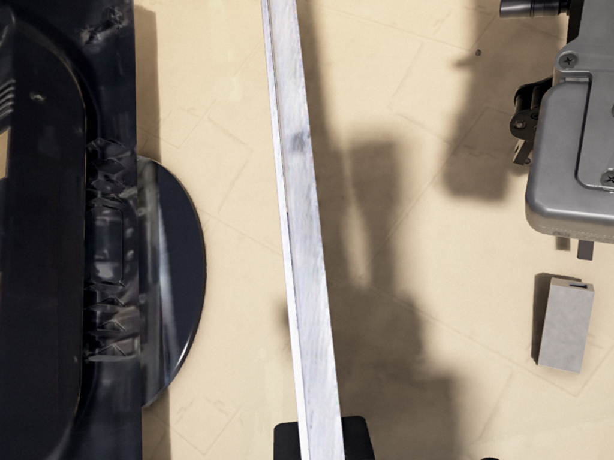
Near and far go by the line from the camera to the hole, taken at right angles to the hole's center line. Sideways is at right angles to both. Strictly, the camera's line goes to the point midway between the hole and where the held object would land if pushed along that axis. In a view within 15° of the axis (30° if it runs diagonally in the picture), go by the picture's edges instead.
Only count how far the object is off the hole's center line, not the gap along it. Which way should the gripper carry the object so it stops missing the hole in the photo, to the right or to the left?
It should carry it to the left.
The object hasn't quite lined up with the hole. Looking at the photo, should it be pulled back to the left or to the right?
It should be pulled back to the left.
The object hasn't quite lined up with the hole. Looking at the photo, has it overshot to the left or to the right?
It has overshot to the right.
